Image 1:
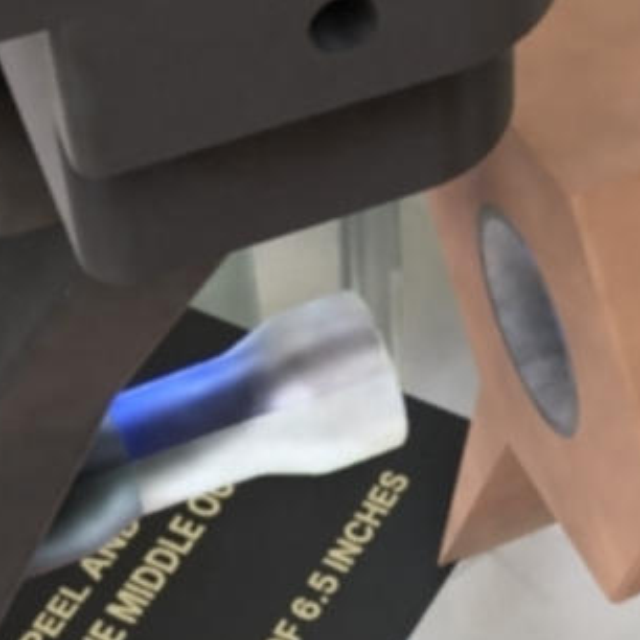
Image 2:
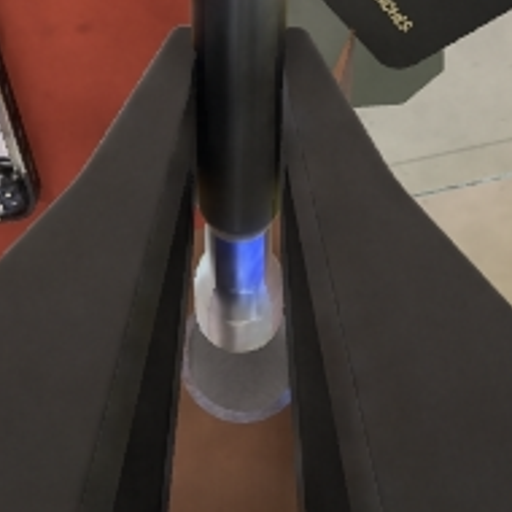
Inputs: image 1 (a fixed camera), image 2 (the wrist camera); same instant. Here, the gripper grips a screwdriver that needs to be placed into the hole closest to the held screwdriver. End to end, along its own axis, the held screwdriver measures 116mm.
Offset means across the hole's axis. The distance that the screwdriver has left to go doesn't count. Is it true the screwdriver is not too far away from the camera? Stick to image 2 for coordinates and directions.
Yes
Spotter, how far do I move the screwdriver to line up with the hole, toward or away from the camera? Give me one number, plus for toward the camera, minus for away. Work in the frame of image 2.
-1.8 mm
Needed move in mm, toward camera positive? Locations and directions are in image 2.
-1.8 mm
